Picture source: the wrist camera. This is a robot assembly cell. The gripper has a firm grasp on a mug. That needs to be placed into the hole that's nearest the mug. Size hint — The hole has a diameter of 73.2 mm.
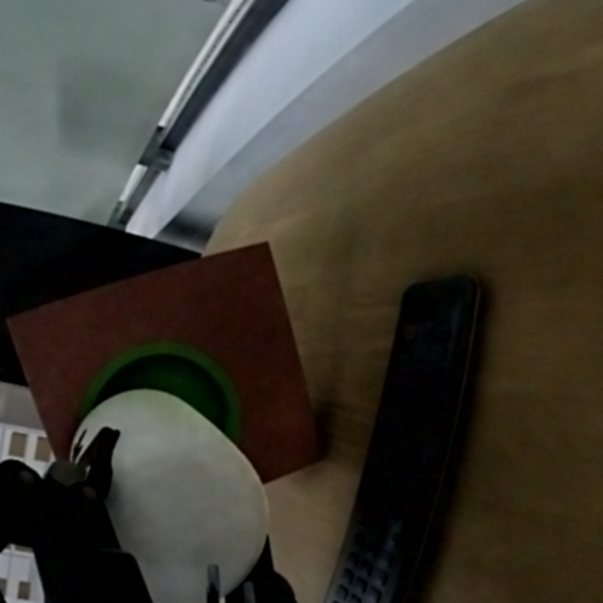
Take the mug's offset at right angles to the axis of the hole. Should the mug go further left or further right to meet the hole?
right
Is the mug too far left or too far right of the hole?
left
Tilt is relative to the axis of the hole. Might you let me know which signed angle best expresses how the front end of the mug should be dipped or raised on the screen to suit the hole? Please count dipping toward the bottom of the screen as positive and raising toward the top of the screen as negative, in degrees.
+2°
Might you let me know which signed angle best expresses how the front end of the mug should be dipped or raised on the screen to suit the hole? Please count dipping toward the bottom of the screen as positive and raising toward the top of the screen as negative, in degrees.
+2°
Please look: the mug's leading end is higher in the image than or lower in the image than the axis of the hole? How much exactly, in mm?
lower, 15.2 mm
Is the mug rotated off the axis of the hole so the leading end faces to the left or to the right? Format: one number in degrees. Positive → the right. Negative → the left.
+2
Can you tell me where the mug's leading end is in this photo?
x=142, y=459
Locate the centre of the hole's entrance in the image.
x=163, y=426
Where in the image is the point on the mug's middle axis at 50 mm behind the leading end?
x=159, y=494
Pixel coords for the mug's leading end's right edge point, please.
x=210, y=455
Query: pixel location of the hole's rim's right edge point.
x=231, y=423
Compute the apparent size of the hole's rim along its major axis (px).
145 px
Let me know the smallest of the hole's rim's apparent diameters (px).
138 px
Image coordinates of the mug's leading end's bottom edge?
x=143, y=524
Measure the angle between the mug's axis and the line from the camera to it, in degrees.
18 degrees
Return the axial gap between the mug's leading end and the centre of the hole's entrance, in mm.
4.0 mm
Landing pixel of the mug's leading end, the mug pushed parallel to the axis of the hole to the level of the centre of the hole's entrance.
x=140, y=457
